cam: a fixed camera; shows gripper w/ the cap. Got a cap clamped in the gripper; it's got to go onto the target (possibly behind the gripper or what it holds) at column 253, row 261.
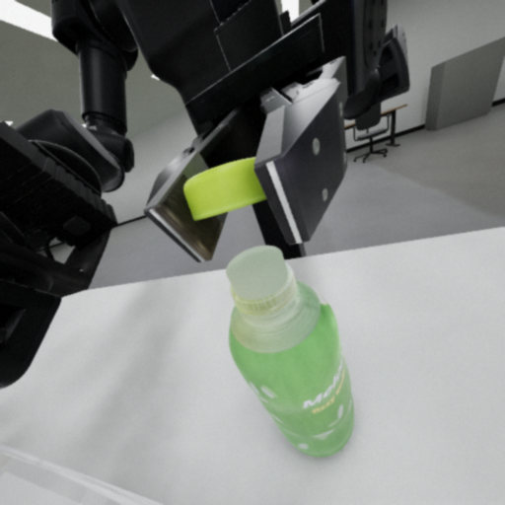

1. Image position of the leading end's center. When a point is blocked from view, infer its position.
[237, 206]
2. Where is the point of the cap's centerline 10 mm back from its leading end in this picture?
[228, 177]
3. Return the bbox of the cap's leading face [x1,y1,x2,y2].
[194, 193, 281, 220]
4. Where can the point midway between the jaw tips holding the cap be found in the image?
[226, 225]
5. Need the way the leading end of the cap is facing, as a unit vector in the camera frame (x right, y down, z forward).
[0.28, 0.92, 0.29]
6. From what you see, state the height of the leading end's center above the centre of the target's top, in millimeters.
25.6
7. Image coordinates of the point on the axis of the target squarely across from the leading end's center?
[231, 206]
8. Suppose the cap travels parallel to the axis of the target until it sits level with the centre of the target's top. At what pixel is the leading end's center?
[259, 264]
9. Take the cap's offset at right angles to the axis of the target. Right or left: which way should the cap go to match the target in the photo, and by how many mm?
Left, 2.0 mm
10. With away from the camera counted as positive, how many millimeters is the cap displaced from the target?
-4.4 mm
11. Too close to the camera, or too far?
Too close.
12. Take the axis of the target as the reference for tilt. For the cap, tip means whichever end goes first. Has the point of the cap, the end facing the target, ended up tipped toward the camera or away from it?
Toward the camera
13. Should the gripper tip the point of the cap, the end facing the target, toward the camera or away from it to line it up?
Away from it
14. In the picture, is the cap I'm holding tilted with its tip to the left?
Yes
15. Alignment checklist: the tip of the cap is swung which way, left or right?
left
